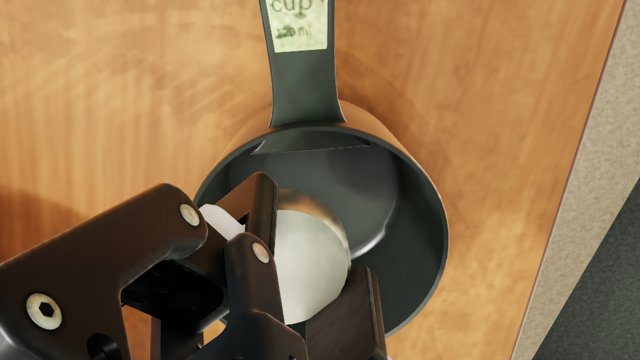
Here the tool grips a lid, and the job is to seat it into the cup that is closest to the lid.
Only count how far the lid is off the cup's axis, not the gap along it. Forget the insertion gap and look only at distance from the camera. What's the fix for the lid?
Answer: Move it away from the camera.

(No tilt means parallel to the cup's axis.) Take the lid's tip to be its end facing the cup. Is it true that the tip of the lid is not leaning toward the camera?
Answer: Yes

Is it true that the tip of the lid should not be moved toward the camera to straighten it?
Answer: No

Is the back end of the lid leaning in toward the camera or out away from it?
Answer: toward

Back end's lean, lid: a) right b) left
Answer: a

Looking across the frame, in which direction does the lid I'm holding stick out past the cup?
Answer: To the left.

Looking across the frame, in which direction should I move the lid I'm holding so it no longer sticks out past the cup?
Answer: To the right.
